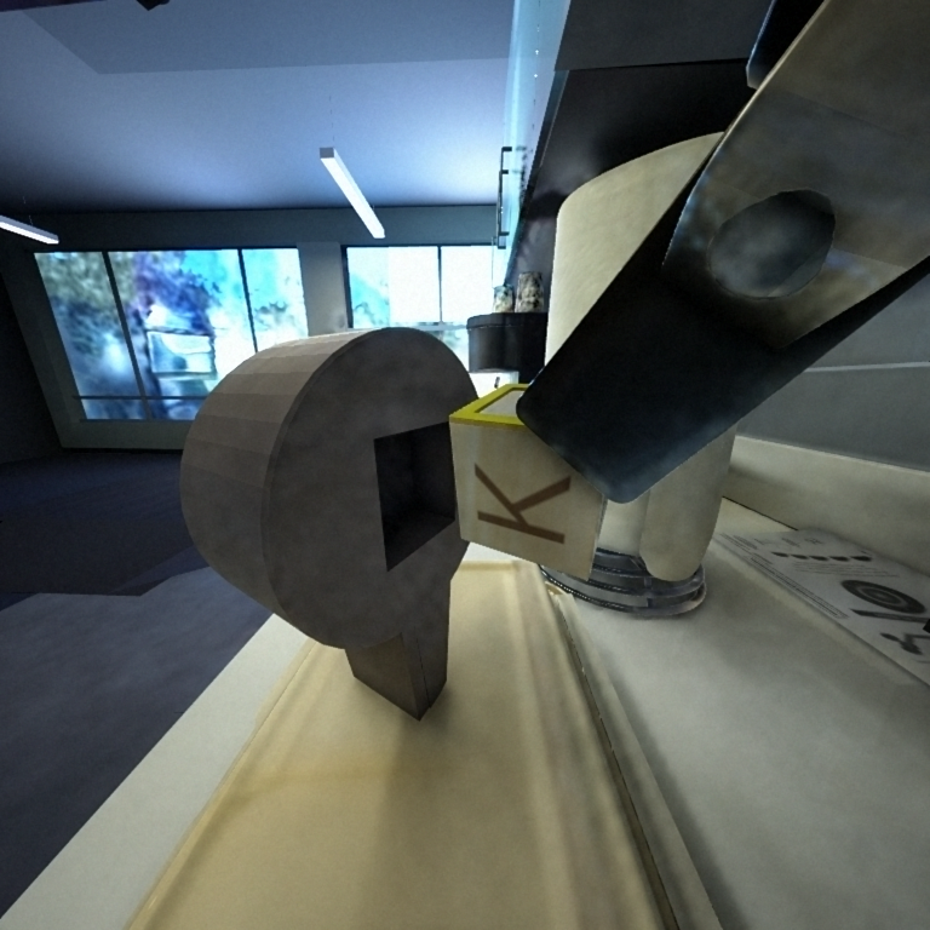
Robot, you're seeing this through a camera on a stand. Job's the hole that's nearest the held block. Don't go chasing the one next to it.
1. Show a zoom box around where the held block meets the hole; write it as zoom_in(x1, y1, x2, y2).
zoom_in(230, 240, 640, 650)
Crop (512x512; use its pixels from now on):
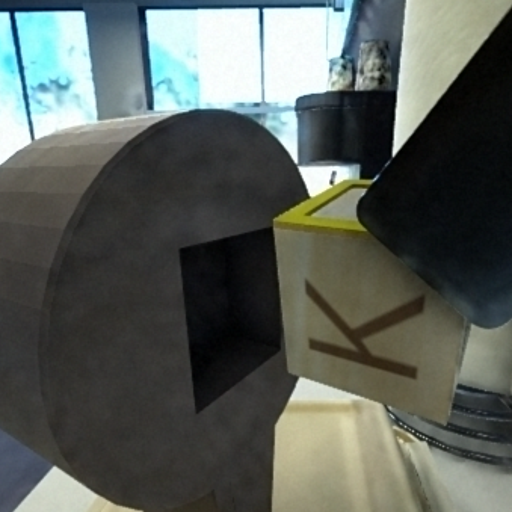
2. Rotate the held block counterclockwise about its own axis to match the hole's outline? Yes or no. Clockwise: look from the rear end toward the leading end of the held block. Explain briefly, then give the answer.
Across its leading end, its midline runs from [313, 196] to [320, 333]
Matched to the hole, that would run from [320, 193] to [314, 339]
So it's rolled about 11° counterclockwise
Answer: no
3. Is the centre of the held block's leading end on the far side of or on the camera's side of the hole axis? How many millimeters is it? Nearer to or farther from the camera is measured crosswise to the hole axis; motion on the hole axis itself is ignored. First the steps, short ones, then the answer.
Leading end at [317, 271], hole at [240, 310]
Gap along the axis ≈ 16.0 mm
Pushed straight in, it lands at [253, 262]
Its miss has a component of 3.8 px away from the camera
Scale that way ≈ 2.66 px/mm
Offset = 3.8 / 2.66 = 1.4 mm
Answer: far side, 1.4 mm
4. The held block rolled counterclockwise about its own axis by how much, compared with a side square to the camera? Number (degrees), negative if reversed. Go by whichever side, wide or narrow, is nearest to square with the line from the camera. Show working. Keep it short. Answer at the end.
Across its leading end, its midline runs from [313, 196] to [320, 333]
Square to the camera, that would run from [330, 196] to [303, 345]
So it's rolled about 29° counterclockwise
Answer: +29
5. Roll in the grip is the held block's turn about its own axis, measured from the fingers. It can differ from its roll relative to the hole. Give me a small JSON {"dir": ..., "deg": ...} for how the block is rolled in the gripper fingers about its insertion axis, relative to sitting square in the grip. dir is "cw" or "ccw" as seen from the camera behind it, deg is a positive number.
{"dir": "ccw", "deg": 14}
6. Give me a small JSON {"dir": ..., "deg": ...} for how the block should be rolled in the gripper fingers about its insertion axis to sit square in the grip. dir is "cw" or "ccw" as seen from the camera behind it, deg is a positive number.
{"dir": "cw", "deg": 14}
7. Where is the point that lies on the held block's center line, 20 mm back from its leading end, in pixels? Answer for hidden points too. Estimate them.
[417, 289]
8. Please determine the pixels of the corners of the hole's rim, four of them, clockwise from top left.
[178, 248], [277, 225], [280, 350], [195, 415]
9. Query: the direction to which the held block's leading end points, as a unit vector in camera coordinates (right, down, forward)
[-0.87, -0.17, 0.47]
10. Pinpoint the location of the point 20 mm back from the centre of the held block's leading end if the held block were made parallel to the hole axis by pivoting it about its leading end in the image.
[418, 284]
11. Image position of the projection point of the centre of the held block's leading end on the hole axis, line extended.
[304, 324]
